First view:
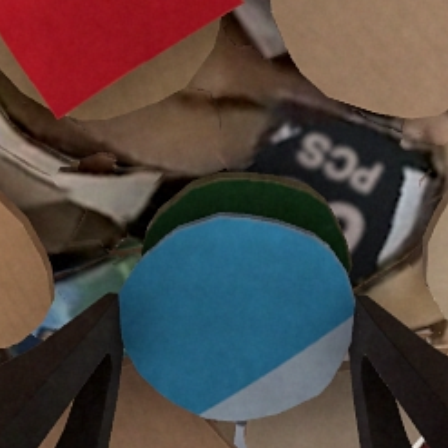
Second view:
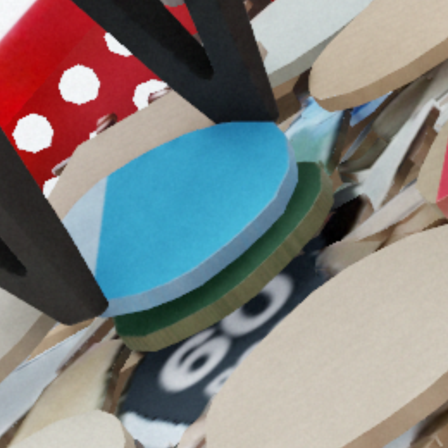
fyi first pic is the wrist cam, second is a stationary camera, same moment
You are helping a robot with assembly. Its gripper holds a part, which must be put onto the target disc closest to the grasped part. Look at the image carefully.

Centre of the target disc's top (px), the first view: (246, 275)
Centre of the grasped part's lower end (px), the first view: (236, 321)
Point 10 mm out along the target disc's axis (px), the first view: (247, 299)
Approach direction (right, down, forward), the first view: [0.01, -0.31, 0.95]
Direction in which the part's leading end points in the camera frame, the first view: [0.02, -0.09, 1.00]
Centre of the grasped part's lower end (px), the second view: (173, 221)
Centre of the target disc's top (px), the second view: (213, 248)
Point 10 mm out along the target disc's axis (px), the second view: (182, 210)
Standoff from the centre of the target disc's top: 6.6 mm
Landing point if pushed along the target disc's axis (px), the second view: (193, 246)
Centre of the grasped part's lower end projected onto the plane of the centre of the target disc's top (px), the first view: (236, 305)

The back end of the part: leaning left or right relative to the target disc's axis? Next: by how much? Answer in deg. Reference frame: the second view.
Right, 7°

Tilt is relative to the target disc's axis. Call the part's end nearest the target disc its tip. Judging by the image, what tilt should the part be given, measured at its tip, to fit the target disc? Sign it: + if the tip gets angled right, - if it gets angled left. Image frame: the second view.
7°

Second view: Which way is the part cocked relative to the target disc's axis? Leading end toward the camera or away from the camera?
Away

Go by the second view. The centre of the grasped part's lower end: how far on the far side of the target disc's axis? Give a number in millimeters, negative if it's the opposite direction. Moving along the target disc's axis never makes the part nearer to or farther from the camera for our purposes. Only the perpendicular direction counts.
9.1

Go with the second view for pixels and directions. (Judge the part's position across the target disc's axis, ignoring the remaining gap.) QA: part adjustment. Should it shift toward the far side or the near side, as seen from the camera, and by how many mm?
Near side, 9.1 mm

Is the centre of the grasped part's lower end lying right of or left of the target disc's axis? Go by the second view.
Left

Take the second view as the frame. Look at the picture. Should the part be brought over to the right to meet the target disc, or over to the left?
right

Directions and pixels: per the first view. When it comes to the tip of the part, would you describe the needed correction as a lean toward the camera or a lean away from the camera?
Toward

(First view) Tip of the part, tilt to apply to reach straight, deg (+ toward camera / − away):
12°

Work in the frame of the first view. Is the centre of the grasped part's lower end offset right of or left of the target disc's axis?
Left

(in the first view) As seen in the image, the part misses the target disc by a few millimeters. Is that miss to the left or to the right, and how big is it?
To the left, 2.8 mm
